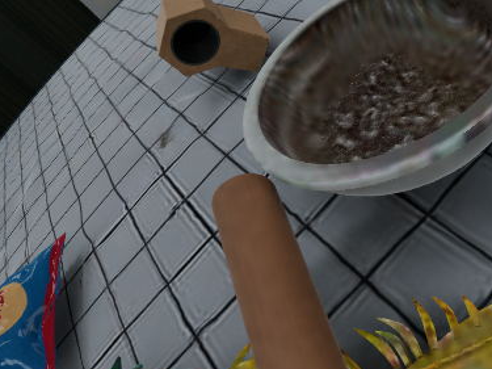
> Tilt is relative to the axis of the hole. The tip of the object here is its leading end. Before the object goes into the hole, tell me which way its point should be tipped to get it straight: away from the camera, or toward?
Away
